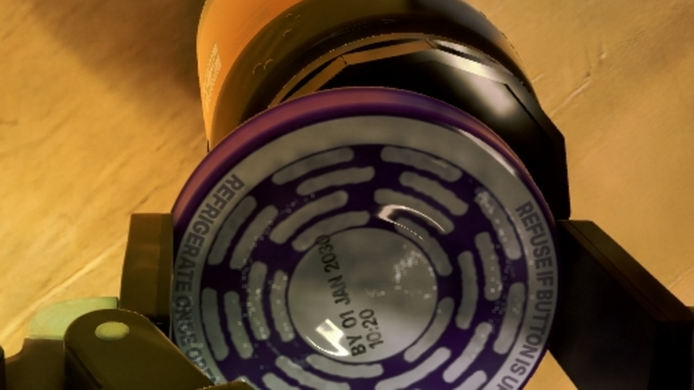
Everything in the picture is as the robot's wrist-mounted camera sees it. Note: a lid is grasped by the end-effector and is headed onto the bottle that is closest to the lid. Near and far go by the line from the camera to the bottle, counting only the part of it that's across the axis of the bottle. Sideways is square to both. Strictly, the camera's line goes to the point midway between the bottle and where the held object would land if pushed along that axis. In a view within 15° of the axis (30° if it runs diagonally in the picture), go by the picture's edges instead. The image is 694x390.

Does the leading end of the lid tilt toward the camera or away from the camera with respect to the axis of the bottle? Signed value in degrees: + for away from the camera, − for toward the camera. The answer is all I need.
1
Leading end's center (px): (353, 273)
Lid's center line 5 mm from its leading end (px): (358, 287)
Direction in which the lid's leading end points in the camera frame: [0.00, -0.28, 0.96]
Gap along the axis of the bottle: 16 mm
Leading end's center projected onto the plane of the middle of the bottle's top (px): (337, 232)
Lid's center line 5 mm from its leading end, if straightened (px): (359, 287)
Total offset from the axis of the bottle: 15 mm
